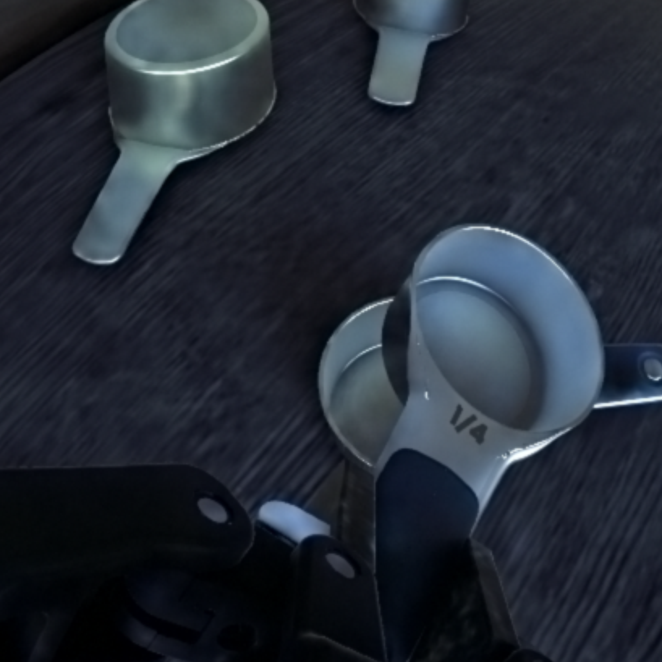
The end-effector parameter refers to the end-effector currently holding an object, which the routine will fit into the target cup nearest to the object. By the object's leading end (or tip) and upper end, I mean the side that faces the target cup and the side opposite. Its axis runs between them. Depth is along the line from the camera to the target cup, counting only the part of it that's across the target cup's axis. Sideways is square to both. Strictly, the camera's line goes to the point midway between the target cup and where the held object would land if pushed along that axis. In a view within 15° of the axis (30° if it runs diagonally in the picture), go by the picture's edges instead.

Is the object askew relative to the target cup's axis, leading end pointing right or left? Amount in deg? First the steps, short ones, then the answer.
Leading end at x=467, y=360
20 mm back along its center line: x=506, y=330
If it were straight, that would be at x=486, y=327
The difference has a component of 19.8 px right
At about 3.86 px/mm, that's 19.8 / 3.86 = 5.1 mm
Its upper end leans asin(5.1 / 20) = 15° that way, so its leading end points left
So: Left, 15°
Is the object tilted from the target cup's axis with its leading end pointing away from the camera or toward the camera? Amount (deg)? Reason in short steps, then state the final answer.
Leading end at x=467, y=360
20 mm back along its center line: x=506, y=330
If it were straight, that would be at x=486, y=327
The difference has a component of 7.9 px away from the camera
At about 3.24 px/mm, that's 7.9 / 3.24 = 2.4 mm
Its upper end leans asin(2.4 / 20) = 7° that way, so its leading end points toward the camera
So: Toward, 7°
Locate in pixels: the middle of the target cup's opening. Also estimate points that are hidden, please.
x=419, y=381
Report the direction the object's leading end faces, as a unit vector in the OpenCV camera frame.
[-0.49, 0.41, 0.77]
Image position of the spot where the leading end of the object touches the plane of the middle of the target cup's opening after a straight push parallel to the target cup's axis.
x=446, y=395
